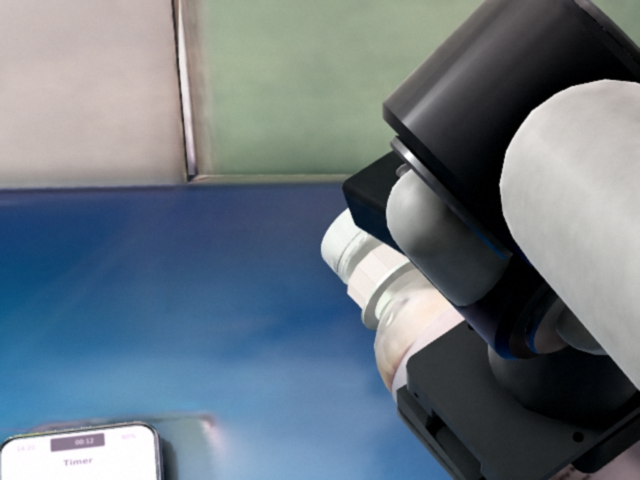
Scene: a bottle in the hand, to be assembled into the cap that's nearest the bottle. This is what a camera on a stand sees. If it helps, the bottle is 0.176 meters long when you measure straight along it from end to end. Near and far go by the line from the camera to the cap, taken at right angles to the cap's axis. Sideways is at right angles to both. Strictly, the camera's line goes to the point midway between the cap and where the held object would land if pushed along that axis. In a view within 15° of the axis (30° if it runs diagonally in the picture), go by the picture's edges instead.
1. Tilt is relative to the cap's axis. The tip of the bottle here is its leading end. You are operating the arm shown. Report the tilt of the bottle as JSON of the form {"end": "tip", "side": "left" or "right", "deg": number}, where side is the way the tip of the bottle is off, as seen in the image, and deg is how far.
{"end": "tip", "side": "left", "deg": 2}

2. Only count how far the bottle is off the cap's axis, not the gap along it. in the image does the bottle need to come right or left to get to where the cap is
right

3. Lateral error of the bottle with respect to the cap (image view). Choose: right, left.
Left
